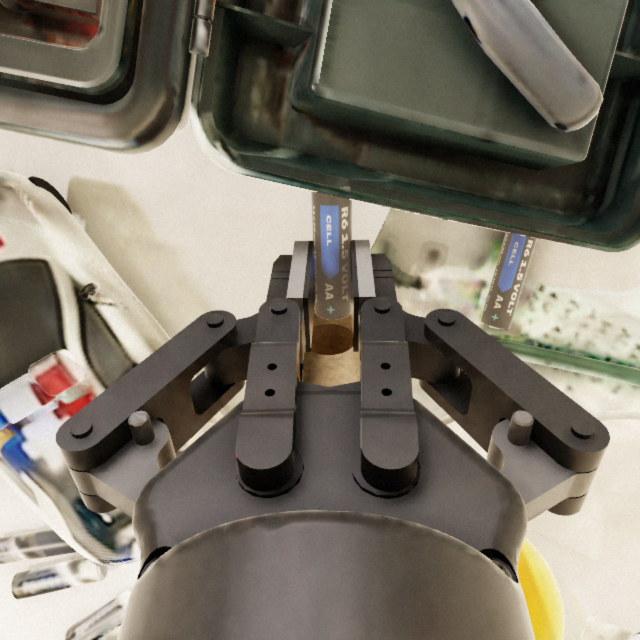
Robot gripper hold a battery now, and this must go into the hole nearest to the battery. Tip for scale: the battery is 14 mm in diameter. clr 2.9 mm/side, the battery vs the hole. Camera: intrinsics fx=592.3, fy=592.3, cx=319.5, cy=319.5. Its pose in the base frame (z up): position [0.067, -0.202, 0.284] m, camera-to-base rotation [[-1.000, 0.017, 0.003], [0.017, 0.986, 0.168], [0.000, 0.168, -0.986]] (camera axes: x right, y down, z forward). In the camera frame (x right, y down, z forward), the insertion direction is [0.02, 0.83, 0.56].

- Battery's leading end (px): (333, 314)
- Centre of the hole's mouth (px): (329, 338)
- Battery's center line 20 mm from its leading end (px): (332, 265)
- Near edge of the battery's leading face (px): (333, 323)
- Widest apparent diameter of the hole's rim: 53 px
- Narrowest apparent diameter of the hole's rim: 31 px
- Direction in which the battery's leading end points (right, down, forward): [0.02, 0.89, 0.45]
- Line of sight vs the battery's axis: 64°
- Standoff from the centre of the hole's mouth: 5.5 mm
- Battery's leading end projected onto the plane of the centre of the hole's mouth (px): (333, 326)
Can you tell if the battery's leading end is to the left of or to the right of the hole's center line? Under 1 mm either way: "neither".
Right
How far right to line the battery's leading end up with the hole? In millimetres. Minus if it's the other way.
-1.6
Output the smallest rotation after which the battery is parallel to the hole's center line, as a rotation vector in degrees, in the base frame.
[-7, 0, 0]
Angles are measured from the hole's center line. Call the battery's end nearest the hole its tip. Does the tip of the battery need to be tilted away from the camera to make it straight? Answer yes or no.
yes
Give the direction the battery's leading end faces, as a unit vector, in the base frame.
[-0.01, 0.96, -0.29]
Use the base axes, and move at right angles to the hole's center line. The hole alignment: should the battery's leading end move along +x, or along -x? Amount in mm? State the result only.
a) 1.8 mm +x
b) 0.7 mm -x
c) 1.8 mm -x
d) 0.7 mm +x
a
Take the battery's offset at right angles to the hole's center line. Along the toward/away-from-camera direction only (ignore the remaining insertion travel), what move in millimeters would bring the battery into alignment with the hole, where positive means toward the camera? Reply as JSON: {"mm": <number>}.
{"mm": 8.0}
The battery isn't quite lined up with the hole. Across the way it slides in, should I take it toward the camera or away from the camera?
toward
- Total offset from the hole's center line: 8.2 mm
